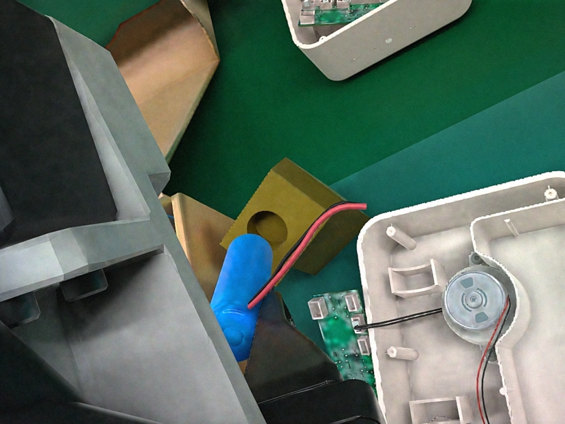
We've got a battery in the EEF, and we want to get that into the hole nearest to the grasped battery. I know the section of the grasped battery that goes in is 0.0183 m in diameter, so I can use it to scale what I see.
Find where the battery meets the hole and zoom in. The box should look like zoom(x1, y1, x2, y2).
zoom(120, 130, 310, 320)
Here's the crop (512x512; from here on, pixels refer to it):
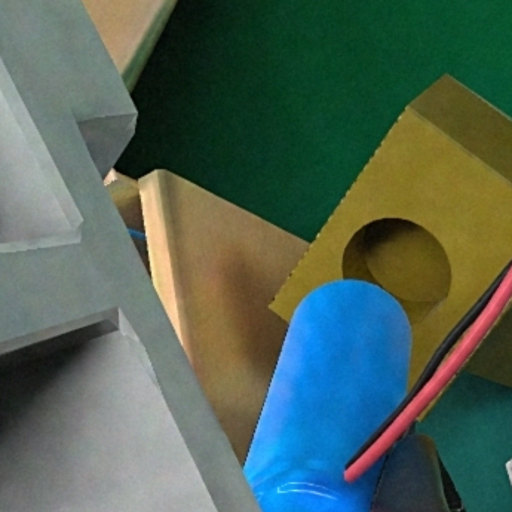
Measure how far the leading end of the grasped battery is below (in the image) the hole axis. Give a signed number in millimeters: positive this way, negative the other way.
-0.4
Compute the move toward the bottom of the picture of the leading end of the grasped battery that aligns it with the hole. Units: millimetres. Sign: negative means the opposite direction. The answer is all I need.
0.4
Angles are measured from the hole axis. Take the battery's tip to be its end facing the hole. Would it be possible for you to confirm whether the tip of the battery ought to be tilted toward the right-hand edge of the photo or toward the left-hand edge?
It ought to be tilted toward the right-hand edge.
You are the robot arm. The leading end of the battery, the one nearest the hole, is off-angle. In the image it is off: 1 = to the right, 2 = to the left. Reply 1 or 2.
2
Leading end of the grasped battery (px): (351, 334)
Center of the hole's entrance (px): (396, 272)
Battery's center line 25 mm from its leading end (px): (336, 404)
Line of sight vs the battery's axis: 22°
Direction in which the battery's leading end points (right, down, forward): [0.02, -0.30, 0.95]
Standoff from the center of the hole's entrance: 28.8 mm
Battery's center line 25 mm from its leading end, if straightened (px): (292, 403)
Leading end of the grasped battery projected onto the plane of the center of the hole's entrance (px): (405, 271)
